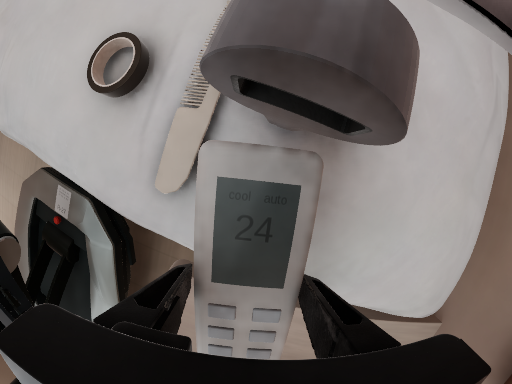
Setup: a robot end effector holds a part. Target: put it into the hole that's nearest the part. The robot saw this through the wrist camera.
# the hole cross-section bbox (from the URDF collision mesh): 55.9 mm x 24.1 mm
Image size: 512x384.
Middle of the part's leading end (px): x=262, y=145
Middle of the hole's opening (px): x=300, y=107
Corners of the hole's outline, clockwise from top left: x=237, y=76, x=368, y=128, x=345, y=133, x=240, y=93
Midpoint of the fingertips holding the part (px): x=247, y=276
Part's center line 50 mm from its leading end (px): x=250, y=253
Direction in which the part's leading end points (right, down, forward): [0.11, -0.98, -0.19]
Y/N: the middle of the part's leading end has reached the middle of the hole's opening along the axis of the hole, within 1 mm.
No
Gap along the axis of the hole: 21.2 mm
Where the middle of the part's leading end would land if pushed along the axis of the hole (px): x=278, y=99
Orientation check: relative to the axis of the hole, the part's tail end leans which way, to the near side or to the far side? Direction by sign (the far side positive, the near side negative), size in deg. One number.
4
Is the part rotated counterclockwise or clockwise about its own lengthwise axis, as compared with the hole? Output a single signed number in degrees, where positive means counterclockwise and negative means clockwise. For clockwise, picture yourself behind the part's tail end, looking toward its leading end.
0
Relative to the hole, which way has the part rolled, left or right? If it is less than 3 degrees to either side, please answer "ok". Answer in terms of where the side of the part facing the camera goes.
ok
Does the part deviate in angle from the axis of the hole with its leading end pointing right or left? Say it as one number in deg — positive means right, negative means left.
-12
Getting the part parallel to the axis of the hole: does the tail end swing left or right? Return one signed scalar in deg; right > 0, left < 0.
-12
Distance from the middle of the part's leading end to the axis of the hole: 9.7 mm
